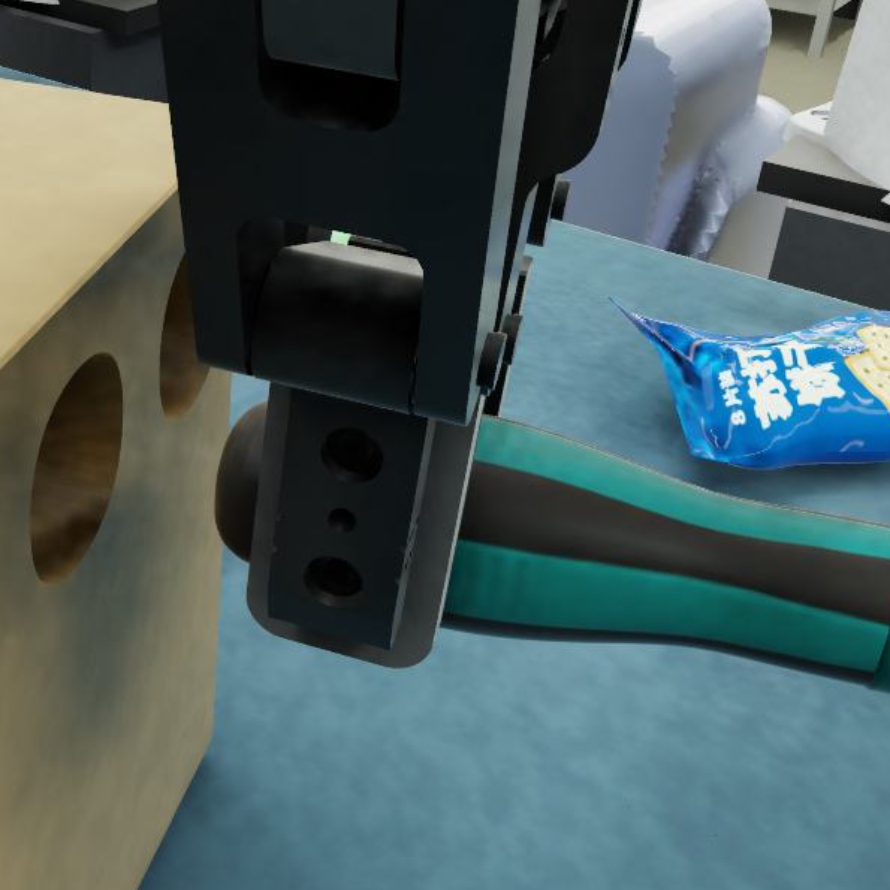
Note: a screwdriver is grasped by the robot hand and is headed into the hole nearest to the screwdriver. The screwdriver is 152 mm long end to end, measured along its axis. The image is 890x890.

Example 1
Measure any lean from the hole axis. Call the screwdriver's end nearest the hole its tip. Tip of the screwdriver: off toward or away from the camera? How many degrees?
Toward, 2°
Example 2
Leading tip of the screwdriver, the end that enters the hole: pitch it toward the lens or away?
Away
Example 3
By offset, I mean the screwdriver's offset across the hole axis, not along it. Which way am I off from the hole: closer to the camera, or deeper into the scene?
Deeper into the scene.
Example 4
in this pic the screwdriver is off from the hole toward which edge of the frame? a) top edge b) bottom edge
a
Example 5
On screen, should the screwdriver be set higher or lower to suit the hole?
lower
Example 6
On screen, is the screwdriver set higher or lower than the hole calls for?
higher
